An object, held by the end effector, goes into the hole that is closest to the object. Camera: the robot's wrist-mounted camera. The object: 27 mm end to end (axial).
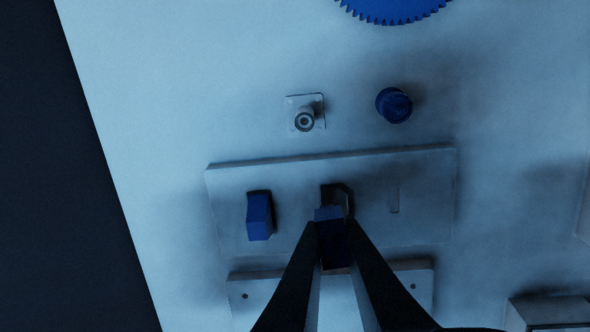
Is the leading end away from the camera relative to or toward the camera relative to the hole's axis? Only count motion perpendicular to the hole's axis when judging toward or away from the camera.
Away
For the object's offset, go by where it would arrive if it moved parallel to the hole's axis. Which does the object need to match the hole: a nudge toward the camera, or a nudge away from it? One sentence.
It needs a nudge toward the camera.
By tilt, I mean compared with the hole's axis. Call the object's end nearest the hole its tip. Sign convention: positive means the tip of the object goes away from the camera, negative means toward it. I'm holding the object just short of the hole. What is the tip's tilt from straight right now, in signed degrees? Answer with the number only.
11
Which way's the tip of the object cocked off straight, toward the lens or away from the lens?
Away
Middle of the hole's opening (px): [337, 205]
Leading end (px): [330, 221]
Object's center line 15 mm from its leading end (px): [331, 233]
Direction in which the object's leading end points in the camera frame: [0.06, -0.19, 0.98]
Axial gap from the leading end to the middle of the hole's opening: 5.6 mm
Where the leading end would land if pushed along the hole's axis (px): [329, 215]
